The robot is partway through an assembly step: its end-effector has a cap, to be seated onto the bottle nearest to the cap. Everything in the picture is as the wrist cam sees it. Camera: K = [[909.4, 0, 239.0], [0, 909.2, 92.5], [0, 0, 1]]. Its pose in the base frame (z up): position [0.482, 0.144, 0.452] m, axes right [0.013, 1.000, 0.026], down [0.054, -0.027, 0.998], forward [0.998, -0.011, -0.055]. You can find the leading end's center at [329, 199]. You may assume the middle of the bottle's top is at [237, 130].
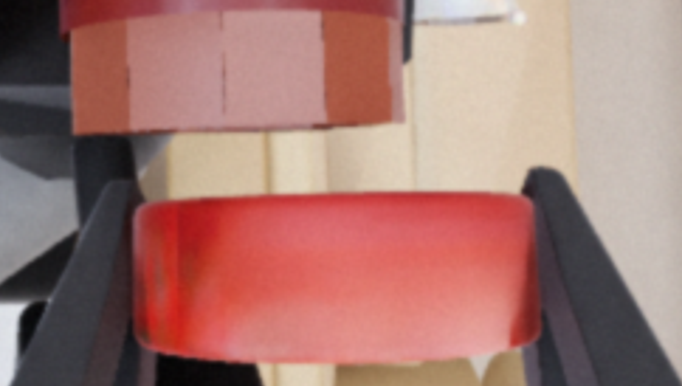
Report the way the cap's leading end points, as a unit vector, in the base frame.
[0.10, 0.01, -1.00]
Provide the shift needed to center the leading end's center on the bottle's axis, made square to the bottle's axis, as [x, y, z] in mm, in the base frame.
[2.8, -11.0, 0.0]
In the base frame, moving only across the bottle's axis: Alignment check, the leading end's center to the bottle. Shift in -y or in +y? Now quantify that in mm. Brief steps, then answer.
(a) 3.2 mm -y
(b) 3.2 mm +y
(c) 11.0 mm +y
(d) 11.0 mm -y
Move right ≈ -11.1 mm, along [-0.03, 1.00, 0.00]
Move away from the camera ≈ 2.5 mm, along [1.00, 0.03, 0.00]
y: -11.1 × 1.0 + 2.5 × 0.03 = -11.0 mm
=> d
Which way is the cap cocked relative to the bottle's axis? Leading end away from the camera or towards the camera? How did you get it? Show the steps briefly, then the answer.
If it were straight, the cap would be seen about 94° from end-on
It's seen about 88° from end-on
Its back end leans 94 - 88 = 6° towards the camera, so its leading end points away from the camera
=> Away
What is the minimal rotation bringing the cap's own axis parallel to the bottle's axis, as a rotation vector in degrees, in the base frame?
[-1, 5, 0]
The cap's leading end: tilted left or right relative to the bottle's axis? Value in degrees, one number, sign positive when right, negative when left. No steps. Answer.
0
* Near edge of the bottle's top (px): [227, 128]
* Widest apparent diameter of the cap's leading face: 397 px
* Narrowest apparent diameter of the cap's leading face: 13 px
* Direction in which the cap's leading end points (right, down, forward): [-0.02, -0.99, 0.15]
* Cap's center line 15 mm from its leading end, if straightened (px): [333, 325]
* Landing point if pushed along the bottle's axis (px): [327, 127]
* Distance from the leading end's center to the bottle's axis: 11.4 mm
